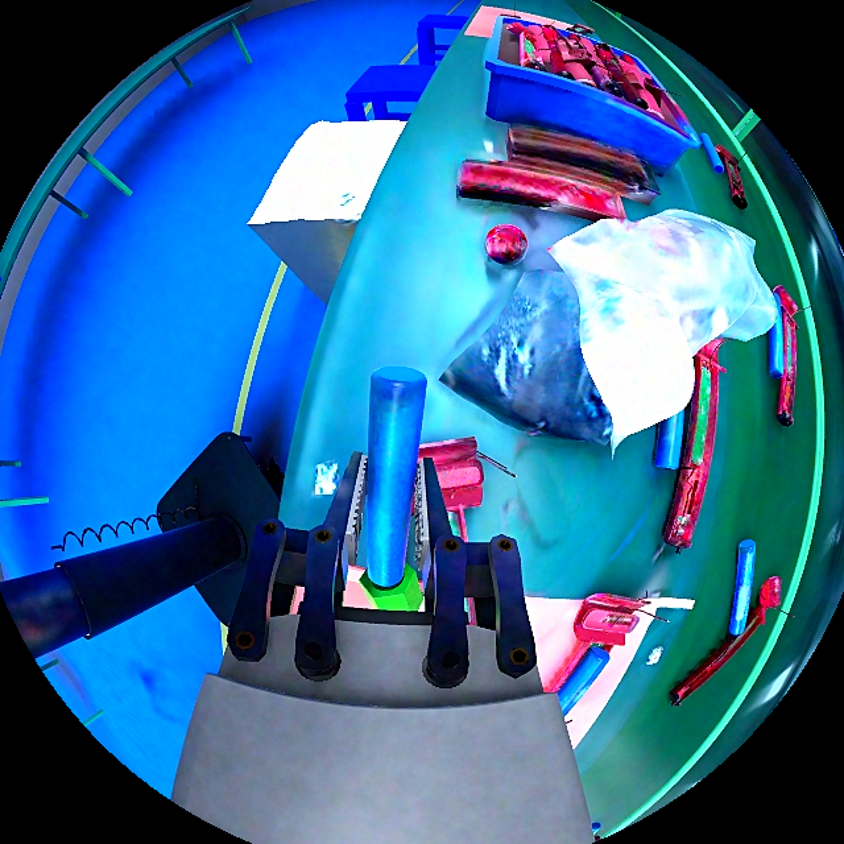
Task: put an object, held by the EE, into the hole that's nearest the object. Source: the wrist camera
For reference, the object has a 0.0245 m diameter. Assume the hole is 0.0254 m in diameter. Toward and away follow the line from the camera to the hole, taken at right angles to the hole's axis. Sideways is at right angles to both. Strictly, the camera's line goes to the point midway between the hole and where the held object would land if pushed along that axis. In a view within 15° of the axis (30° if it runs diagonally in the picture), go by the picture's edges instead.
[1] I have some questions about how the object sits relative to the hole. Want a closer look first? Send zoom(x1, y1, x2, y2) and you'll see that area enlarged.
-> zoom(270, 470, 420, 620)
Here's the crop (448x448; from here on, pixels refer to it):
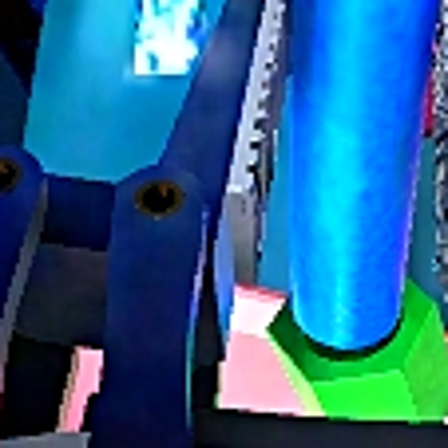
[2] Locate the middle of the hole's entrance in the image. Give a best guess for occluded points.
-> (349, 317)
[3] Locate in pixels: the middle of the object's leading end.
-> (345, 309)
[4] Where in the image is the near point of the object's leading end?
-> (360, 350)
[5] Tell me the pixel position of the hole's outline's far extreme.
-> (335, 279)
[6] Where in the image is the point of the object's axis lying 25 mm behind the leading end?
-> (349, 245)
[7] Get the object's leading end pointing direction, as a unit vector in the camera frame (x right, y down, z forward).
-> [-0.11, 0.88, 0.46]
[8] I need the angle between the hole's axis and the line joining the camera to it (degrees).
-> 38
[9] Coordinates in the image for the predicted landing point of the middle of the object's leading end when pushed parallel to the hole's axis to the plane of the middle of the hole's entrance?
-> (349, 318)
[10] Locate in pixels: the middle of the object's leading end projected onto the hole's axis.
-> (346, 308)
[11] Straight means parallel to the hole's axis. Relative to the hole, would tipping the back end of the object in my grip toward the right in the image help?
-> No
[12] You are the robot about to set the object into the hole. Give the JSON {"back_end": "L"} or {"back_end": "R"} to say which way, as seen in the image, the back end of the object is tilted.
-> {"back_end": "R"}
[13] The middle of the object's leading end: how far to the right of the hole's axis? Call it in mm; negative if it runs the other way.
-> -0.2
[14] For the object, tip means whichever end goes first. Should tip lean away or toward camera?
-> toward
